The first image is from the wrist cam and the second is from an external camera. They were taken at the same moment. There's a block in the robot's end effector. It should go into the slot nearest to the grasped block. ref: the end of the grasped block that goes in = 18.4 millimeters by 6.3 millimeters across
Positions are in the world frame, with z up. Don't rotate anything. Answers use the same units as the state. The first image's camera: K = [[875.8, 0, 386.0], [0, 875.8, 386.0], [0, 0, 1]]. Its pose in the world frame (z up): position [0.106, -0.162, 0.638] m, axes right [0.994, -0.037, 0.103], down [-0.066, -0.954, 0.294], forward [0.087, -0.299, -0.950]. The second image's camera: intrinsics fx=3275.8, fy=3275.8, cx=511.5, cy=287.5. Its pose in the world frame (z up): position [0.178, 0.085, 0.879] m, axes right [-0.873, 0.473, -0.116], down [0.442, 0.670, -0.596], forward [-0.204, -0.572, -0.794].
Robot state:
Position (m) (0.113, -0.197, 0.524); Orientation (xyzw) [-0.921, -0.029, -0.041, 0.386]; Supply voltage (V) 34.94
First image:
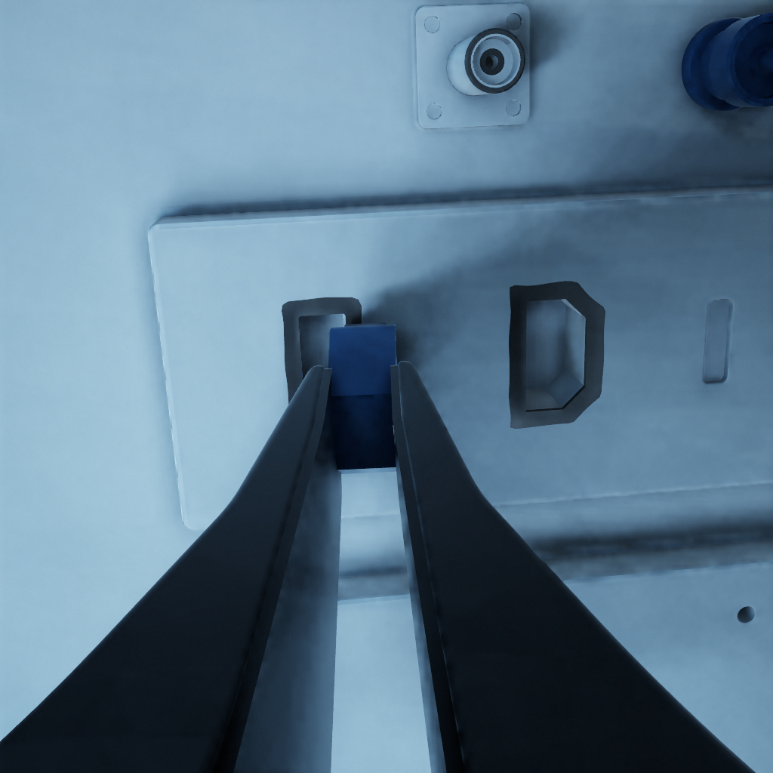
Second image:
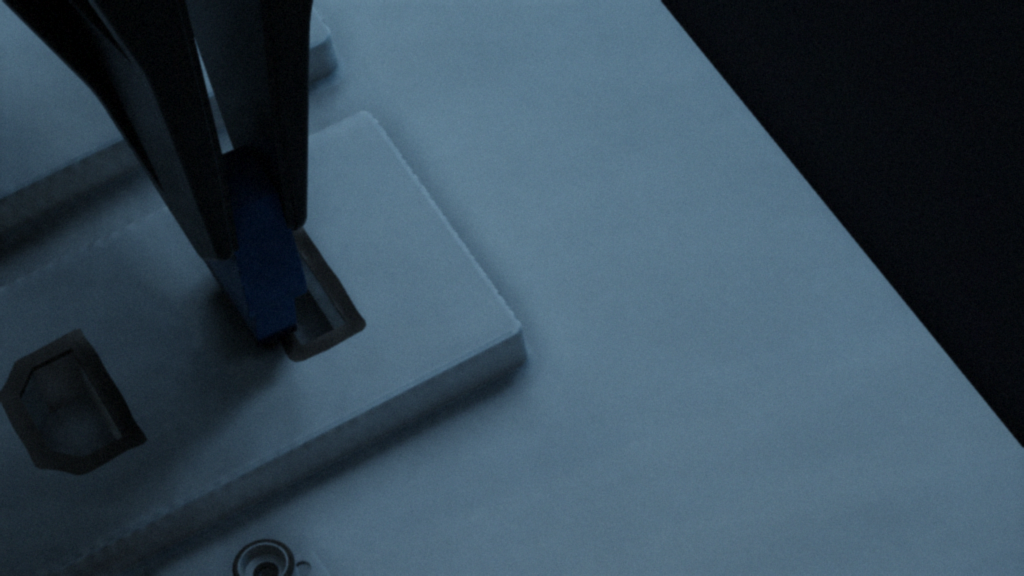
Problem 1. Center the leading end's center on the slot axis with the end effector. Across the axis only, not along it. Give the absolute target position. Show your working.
Now at (0.113, -0.197, 0.524)
Move by (-0.006, 0.001, 0.000)
x: 0.113 - 0.006 = 0.107
y: -0.197 + 0.001 = -0.196
z: 0.524 + 0.000 = 0.524
Answer: (0.107, -0.196, 0.524)
